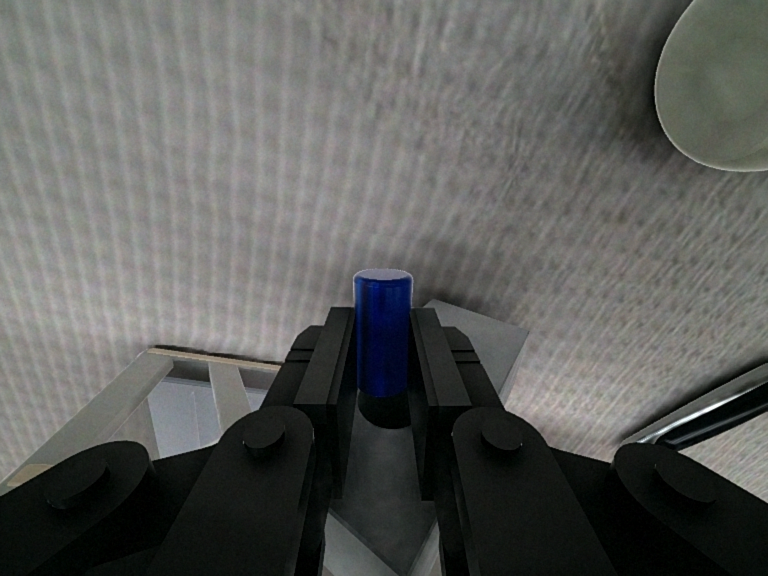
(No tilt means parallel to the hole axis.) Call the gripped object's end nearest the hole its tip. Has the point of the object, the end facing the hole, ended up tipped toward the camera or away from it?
Toward the camera

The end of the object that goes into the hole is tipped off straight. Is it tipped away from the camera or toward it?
toward

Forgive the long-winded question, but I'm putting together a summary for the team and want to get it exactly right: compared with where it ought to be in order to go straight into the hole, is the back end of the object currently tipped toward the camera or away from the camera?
Away

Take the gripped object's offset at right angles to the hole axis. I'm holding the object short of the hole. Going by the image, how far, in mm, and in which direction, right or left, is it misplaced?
2.9 mm, left

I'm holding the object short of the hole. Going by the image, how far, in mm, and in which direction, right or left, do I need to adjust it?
2.9 mm, right
